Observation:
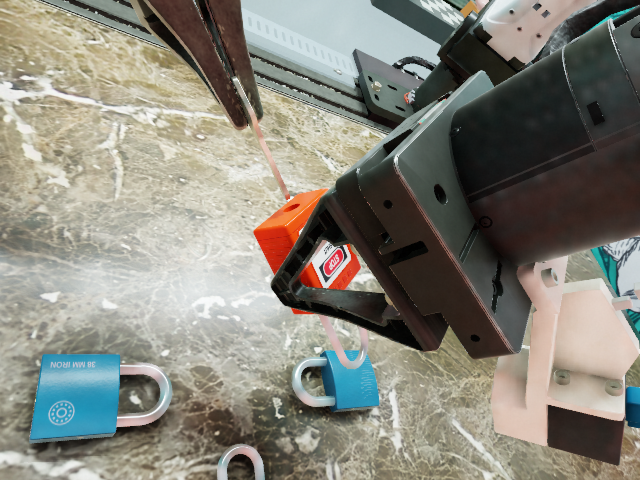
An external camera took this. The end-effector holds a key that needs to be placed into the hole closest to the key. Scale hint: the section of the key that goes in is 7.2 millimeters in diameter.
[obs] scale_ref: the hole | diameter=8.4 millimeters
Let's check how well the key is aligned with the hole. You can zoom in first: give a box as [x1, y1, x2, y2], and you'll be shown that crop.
[220, 130, 330, 240]
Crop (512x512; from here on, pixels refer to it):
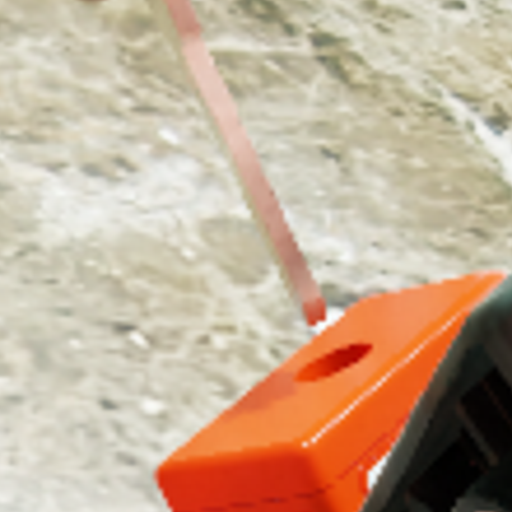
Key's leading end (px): (317, 321)
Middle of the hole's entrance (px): (333, 362)
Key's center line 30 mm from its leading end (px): (181, 31)
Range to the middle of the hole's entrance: 20.0 cm
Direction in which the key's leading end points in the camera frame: [0.39, 0.87, 0.31]
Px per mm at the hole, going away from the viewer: 2.6
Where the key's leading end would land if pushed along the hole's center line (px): (335, 362)
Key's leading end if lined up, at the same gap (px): (314, 322)

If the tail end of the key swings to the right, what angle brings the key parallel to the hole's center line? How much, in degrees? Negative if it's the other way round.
0

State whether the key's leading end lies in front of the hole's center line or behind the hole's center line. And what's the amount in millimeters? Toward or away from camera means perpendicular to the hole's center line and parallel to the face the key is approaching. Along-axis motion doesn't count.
In front, 0.3 mm
